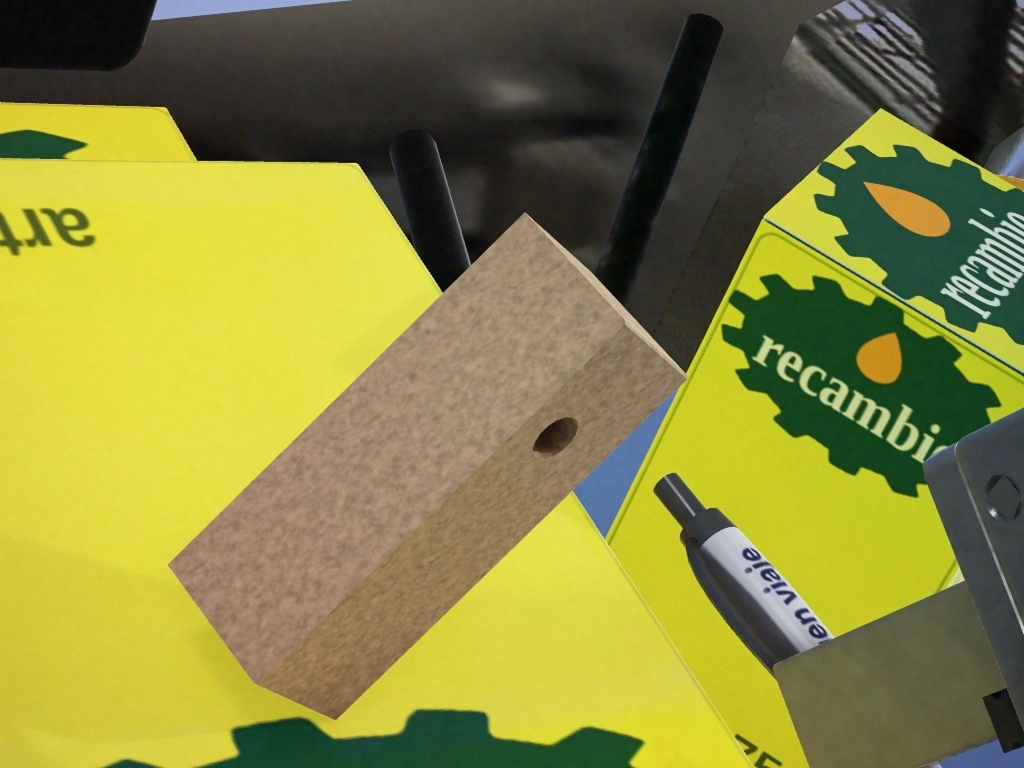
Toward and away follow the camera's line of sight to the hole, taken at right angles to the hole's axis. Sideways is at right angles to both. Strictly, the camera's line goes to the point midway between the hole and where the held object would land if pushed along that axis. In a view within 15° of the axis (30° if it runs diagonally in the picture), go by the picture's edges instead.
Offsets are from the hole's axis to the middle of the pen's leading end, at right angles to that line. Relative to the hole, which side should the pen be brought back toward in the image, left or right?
Left
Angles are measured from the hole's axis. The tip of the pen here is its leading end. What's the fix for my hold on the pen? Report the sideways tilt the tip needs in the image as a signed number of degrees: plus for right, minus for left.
-2°
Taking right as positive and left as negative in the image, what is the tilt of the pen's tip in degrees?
2°
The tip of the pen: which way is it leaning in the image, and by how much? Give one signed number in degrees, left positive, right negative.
-2°
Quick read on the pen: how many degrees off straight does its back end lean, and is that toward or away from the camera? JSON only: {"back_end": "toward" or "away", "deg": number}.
{"back_end": "away", "deg": 2}
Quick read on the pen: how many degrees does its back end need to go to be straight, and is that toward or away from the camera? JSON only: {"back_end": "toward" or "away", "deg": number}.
{"back_end": "toward", "deg": 2}
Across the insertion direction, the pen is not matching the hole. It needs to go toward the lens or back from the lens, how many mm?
Toward the lens, 6.0 mm.
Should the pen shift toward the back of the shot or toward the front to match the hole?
Toward the front
